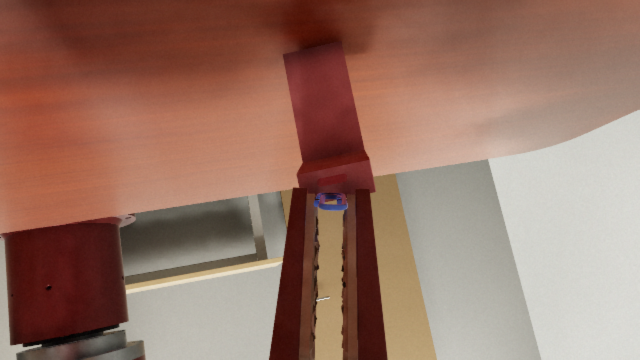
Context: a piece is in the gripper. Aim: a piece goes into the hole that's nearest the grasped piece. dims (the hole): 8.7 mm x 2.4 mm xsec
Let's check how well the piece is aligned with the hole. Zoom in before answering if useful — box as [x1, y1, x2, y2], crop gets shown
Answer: [280, 150, 380, 250]
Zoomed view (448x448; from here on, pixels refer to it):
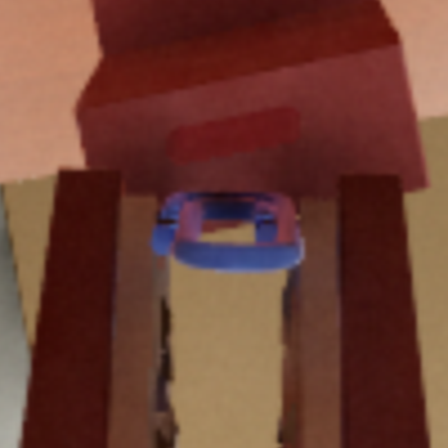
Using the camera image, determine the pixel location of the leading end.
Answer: (229, 199)
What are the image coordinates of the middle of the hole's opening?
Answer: (233, 135)
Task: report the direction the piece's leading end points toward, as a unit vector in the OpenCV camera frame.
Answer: [0.03, -0.07, 1.00]
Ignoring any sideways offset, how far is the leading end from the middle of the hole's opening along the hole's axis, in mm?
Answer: Unclear from nearly end-on: about 0 to 12 mm. A side view would settle it.
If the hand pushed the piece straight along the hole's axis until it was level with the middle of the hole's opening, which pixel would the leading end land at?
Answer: (230, 189)
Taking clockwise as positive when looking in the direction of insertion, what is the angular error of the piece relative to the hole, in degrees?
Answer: 13.3°
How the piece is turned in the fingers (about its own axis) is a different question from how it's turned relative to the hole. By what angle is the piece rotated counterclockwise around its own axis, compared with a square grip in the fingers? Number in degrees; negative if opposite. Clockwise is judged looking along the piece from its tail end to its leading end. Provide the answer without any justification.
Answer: -0.7
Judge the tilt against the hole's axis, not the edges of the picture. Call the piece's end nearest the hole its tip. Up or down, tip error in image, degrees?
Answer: Down 6.2°
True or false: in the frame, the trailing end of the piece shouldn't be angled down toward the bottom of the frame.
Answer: False
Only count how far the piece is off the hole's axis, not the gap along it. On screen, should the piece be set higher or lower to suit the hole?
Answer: higher
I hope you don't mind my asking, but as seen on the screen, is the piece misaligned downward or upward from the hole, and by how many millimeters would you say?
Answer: Downward, 3.5 mm
